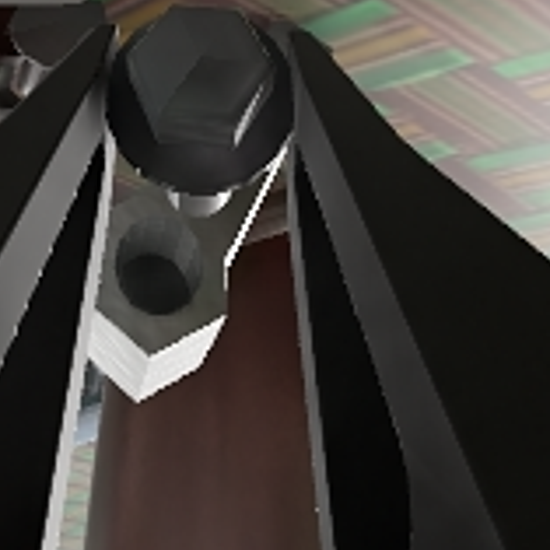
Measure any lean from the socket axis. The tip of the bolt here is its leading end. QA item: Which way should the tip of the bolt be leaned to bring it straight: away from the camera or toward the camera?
The tip should be leaned 2° away from the camera.

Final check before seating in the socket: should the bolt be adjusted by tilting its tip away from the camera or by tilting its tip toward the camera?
It should be adjusted by tilting its tip 2° away from the camera.

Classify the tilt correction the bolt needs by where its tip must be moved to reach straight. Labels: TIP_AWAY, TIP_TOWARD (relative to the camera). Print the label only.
TIP_AWAY

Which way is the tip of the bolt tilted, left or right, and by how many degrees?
Right, 6 degrees

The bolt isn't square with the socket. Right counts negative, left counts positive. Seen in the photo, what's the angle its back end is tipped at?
6°

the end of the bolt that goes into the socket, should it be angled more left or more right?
left

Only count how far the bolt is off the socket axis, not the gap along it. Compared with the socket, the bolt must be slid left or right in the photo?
Left

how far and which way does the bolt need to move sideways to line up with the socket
2.6 mm left

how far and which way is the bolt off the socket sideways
2.6 mm right

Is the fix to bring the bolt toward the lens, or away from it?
Toward the lens, 7.7 mm.

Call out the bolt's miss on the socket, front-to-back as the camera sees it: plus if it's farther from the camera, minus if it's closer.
+7.7 mm

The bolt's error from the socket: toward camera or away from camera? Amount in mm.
Away from camera, 7.7 mm.
